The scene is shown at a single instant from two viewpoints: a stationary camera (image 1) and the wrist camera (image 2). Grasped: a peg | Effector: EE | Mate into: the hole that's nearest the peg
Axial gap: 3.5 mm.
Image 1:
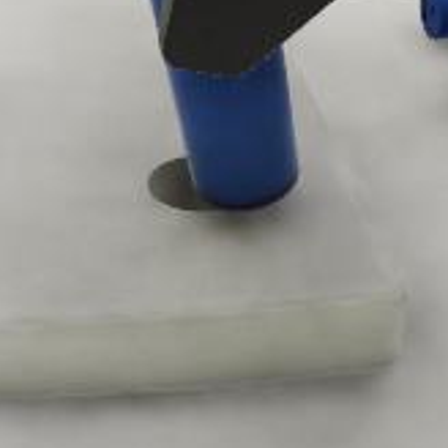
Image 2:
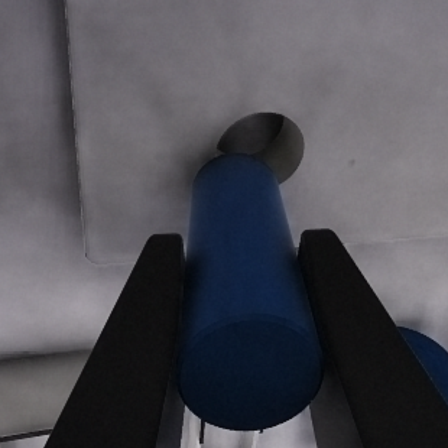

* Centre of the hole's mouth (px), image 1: [202, 181]
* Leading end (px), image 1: [246, 175]
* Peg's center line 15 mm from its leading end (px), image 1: [231, 96]
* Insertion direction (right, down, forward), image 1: [0.03, 0.89, 0.45]
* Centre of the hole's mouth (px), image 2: [260, 153]
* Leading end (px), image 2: [235, 192]
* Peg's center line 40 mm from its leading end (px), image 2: [247, 326]
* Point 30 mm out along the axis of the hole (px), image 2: [311, 259]
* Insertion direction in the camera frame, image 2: [-0.27, -0.55, 0.79]
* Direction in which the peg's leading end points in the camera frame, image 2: [-0.10, -0.39, 0.91]
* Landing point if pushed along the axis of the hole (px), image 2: [231, 182]
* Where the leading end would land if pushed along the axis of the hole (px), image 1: [246, 195]
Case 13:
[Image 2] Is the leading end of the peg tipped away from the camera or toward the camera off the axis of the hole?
Away
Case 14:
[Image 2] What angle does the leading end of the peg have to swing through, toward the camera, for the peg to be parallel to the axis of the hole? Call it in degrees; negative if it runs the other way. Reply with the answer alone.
14
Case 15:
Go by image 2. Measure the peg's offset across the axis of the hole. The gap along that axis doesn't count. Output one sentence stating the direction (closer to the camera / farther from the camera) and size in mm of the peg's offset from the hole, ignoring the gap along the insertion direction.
The peg is 3.4 mm farther from the camera.
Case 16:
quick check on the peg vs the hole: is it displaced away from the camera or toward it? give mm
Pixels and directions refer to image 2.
away from the camera, 3.4 mm
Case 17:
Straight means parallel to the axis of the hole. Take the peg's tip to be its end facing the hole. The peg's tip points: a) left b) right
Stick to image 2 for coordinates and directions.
b
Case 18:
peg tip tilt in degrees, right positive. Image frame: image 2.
6
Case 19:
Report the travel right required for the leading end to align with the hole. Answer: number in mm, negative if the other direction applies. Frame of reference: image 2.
7.1
